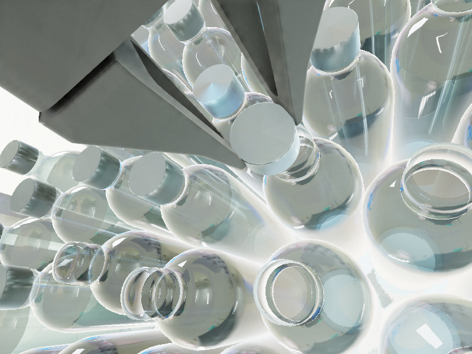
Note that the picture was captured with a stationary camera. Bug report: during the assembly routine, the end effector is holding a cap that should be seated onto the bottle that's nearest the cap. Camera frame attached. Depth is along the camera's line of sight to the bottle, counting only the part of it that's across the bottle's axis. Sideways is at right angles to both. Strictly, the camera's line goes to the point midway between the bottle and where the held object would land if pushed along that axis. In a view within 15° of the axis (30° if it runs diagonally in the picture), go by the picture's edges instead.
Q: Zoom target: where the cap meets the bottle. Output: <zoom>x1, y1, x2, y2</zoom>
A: <zoom>220, 80, 340, 200</zoom>
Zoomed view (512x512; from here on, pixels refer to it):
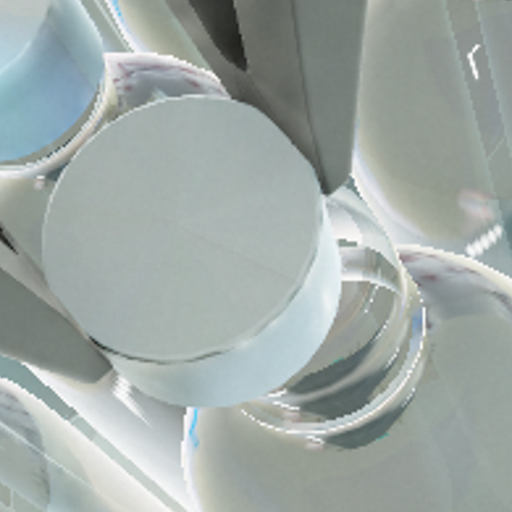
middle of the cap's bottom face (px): (211, 284)
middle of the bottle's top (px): (276, 269)
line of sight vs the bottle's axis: 34°
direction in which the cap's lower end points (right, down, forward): [0.31, 0.25, 0.92]
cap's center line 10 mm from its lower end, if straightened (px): (179, 239)
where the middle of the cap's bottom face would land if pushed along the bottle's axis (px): (228, 309)

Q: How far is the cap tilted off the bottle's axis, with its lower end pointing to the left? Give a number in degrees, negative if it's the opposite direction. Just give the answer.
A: +3

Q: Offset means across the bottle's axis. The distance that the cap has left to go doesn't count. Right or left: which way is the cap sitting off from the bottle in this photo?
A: left

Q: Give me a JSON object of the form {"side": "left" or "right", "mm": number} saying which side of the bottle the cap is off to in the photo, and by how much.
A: {"side": "left", "mm": 7}

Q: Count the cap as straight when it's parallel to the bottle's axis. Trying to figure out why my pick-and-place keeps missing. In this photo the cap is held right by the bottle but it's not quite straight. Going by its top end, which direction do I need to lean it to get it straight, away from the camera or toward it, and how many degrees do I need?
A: Away from the camera, 11°

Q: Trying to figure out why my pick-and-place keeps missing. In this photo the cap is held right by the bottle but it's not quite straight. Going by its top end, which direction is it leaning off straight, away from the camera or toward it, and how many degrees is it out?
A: Toward the camera, 11°
